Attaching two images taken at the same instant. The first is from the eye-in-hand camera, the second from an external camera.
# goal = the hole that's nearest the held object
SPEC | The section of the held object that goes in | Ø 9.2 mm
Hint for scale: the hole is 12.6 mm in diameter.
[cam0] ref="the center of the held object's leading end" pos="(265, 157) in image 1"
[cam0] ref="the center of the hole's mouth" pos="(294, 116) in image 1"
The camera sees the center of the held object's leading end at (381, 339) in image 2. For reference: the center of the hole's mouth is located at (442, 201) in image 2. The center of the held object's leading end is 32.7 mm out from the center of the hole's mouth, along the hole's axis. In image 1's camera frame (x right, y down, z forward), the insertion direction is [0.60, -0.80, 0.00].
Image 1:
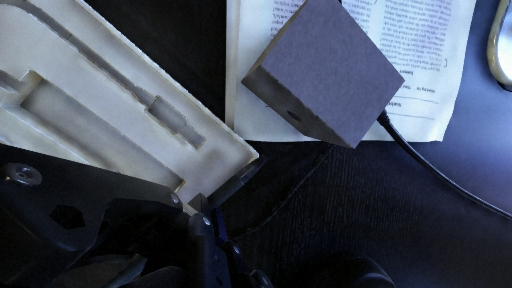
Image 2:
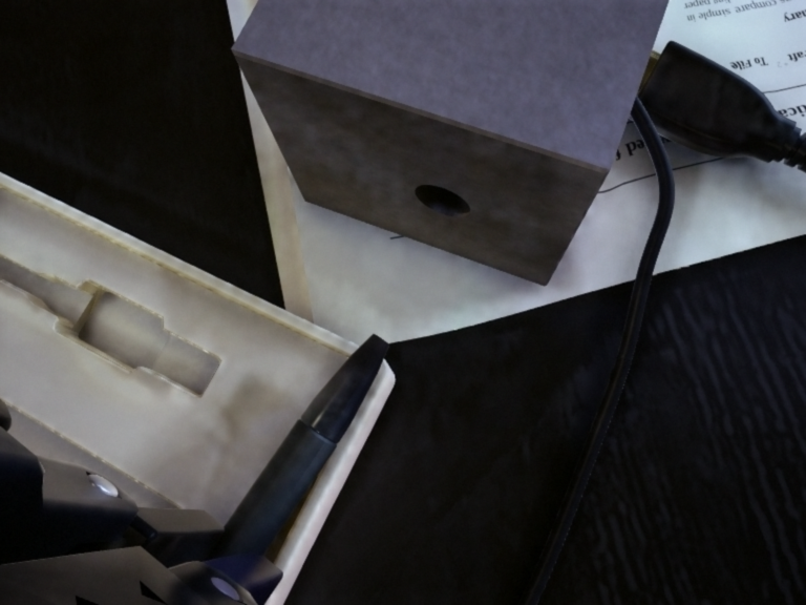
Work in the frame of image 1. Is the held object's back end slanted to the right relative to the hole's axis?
no
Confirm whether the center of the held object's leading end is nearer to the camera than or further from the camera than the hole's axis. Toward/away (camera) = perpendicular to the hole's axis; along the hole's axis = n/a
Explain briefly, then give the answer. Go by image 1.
Image 1: leading end at (265, 157), hole at (294, 116)
Image 2: leading end at (381, 339), hole at (442, 201)
Let g be the gap along the axis, d the offset away from image 1's camera, and s the offset to the right in image 1
s ≈ 0.3 mm
In image 1 it looks 31.6 mm out along the axis: 0.98 g + 0.22 d = 31.6
In image 2 it looks -0.6 mm across the axis (right is positive): 0.5 d + 0.86 s = -0.6
Solving: g = 32.6 mm, d = -1.7 mm
=> nearer
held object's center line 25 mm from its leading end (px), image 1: (236, 181)
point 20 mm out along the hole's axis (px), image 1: (276, 141)
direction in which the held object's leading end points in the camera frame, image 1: [0.76, -0.65, 0.00]
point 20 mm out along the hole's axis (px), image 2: (407, 284)
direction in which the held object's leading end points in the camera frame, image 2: [0.56, -0.82, 0.13]
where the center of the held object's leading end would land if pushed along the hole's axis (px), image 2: (441, 197)
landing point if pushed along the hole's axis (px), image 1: (295, 116)
